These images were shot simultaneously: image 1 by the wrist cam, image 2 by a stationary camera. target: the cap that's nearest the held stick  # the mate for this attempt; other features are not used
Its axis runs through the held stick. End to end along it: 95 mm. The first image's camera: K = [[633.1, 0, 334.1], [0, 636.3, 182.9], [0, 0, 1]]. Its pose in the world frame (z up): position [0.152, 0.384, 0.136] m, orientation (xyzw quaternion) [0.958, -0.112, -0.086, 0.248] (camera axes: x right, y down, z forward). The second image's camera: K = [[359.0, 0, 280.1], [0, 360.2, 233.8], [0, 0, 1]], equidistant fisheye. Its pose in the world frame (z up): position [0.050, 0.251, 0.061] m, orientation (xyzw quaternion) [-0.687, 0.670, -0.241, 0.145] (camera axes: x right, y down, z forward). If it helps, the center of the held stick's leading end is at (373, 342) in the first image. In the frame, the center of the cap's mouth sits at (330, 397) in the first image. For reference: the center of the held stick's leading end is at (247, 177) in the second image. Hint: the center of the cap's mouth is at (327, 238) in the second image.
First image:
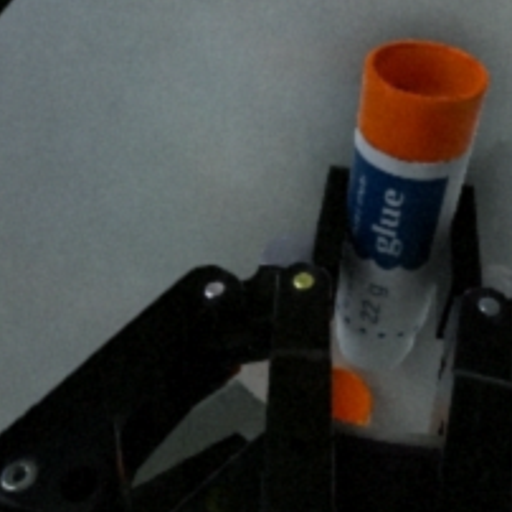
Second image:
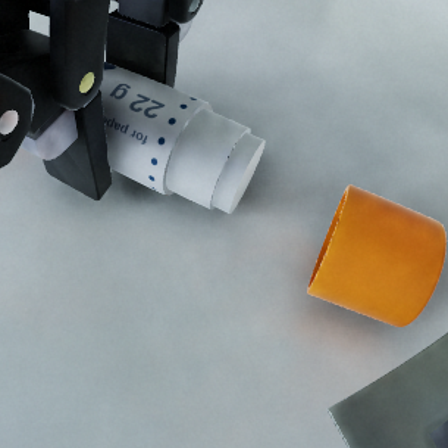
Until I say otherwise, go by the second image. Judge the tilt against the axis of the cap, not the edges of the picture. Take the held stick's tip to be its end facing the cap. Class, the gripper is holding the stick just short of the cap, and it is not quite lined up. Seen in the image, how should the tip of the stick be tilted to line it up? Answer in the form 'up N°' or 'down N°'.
up 5°

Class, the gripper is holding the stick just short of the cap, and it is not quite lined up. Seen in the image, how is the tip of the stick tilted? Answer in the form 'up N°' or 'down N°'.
down 5°

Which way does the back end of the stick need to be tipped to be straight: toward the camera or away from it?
The back end needs to be tipped away from the camera.

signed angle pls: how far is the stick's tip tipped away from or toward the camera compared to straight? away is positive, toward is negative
+7°

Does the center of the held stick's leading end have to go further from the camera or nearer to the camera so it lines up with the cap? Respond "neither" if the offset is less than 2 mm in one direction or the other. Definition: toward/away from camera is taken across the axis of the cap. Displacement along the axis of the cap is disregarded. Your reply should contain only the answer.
nearer

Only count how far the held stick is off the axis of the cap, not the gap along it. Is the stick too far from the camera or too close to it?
Too far from the camera, by 8.0 mm.
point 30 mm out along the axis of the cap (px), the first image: (340, 329)
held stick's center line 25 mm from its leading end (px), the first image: (383, 287)
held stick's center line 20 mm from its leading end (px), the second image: (181, 146)
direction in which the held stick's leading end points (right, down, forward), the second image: [0.90, 0.43, 0.05]
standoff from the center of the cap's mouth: 24.9 mm
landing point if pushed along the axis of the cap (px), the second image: (336, 211)
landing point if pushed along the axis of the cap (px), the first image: (362, 397)
